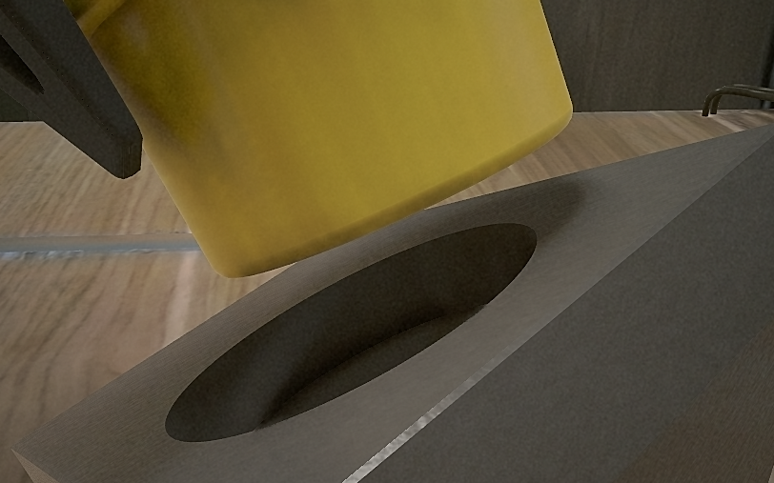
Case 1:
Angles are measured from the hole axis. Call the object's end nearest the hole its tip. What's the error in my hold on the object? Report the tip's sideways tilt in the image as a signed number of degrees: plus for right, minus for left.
-3°

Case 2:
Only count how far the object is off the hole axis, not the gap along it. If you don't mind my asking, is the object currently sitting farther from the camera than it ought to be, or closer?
farther

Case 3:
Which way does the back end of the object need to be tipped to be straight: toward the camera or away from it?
The back end needs to be tipped toward the camera.

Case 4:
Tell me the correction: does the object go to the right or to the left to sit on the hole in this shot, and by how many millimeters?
To the left, 17 millimeters
